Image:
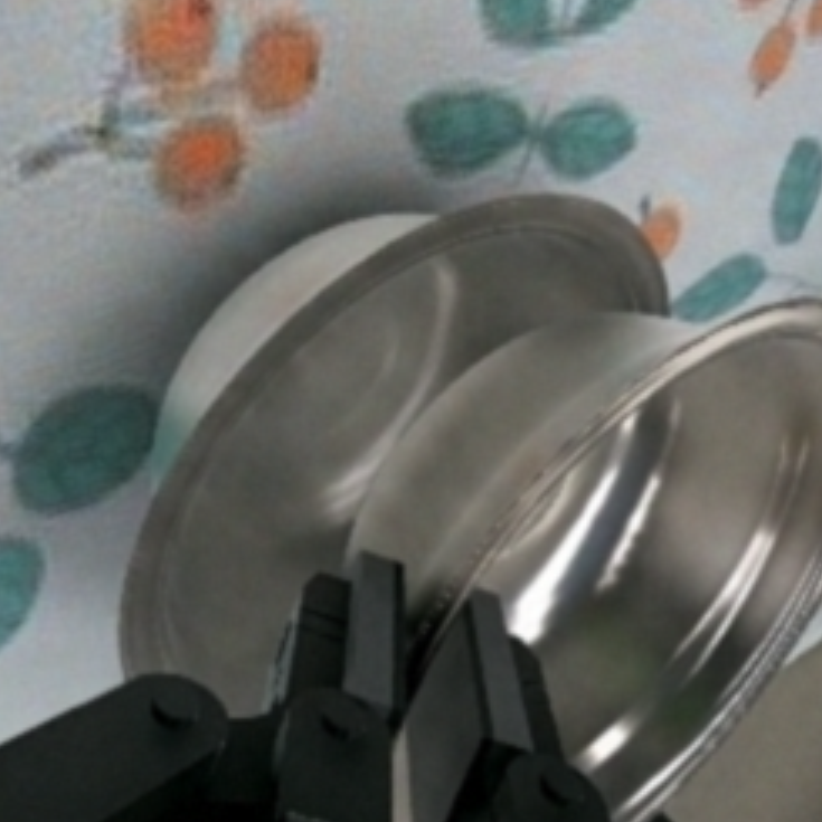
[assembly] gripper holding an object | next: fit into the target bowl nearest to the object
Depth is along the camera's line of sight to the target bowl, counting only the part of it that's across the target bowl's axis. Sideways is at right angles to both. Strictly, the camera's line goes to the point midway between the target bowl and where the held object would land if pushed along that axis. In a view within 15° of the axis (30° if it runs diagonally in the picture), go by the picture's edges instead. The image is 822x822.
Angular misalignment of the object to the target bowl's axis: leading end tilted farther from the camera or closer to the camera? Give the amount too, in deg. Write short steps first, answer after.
If it were straight, the object would be seen about 60° from end-on
It's seen about 58° from end-on
Its rear end leans 60 - 58 = 2° closer to the camera, so its leading end points farther from the camera
Answer: 2 degrees farther
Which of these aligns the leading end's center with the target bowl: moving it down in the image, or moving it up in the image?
down
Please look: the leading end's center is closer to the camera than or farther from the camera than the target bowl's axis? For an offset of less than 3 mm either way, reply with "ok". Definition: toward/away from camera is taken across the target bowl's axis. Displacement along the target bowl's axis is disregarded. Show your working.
Leading end at (496, 484), target bowl at (437, 491)
Gap along the axis ≈ 4.7 mm
Pushed straight in, it lands at (482, 470)
Its miss has a component of 18.7 px farther from the camera
Scale that way ≈ 2.59 px/mm
Offset = 18.7 / 2.59 = 7.2 mm
Answer: farther
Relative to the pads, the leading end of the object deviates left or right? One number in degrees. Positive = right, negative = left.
-39
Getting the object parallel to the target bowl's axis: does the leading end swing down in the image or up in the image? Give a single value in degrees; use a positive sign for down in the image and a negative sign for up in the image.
-1
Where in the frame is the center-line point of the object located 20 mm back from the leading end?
(563, 545)
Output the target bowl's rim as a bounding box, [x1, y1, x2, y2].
[163, 227, 646, 729]
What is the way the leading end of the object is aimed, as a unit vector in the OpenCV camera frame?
[-0.61, -0.41, 0.68]
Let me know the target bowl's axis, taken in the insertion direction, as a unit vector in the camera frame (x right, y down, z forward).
[-0.61, -0.44, 0.66]
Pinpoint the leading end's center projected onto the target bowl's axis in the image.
(451, 505)
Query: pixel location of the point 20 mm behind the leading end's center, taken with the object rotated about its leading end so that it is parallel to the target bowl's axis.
(563, 548)
